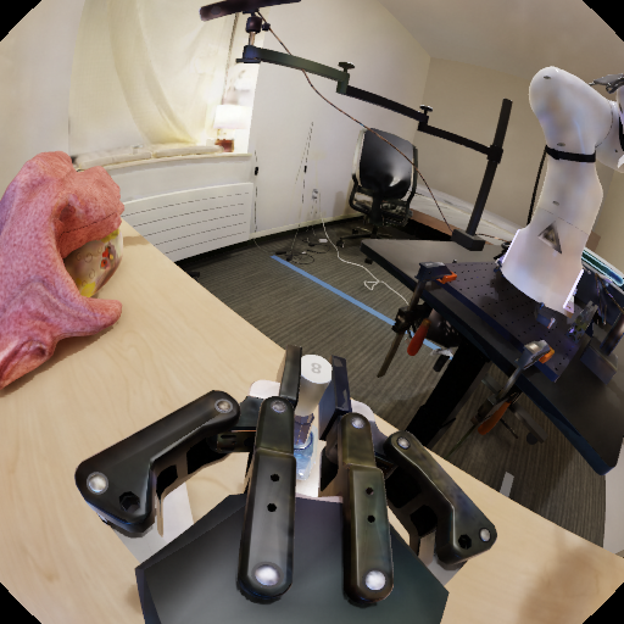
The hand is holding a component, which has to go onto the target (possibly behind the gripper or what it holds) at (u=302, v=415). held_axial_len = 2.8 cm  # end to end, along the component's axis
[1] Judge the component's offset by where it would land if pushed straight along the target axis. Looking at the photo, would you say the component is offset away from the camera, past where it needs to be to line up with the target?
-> No

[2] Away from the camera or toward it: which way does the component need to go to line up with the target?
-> away

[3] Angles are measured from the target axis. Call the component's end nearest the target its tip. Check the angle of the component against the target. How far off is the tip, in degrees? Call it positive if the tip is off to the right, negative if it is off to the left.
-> -8.5°

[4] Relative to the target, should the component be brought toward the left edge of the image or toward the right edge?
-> It should be brought toward the right edge.
